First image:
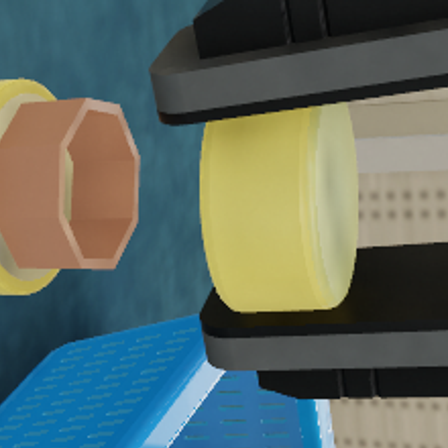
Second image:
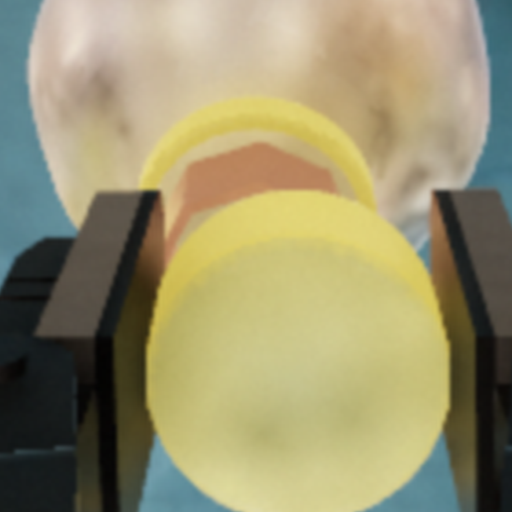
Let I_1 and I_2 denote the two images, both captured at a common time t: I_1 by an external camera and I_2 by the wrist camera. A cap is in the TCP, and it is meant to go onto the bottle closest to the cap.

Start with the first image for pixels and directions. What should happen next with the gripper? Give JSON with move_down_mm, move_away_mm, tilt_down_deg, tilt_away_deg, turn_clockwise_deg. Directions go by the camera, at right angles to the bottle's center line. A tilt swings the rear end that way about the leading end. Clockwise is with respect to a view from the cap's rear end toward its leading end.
{"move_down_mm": -2.5, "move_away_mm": -6.1, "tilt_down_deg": 3, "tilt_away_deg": -8, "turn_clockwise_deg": 0}
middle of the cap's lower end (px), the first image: [228, 200]
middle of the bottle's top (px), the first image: [100, 185]
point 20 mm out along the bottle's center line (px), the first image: [244, 180]
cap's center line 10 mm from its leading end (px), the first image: [307, 194]
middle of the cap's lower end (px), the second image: [296, 320]
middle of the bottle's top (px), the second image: [253, 276]
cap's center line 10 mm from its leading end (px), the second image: [297, 367]
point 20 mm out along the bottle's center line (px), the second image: [250, 386]
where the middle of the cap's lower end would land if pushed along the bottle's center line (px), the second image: [294, 240]
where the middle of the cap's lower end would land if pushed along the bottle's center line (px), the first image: [121, 203]
